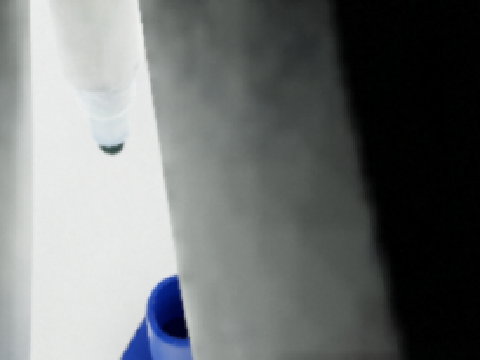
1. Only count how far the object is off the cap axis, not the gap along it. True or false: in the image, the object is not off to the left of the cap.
False
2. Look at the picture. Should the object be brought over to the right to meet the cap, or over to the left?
right
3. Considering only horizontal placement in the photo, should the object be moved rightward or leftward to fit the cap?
It should be moved rightward.
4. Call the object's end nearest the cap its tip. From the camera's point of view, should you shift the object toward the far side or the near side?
The near side
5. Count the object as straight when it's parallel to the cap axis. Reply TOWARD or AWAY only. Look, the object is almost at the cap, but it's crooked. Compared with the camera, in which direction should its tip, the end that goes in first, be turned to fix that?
AWAY
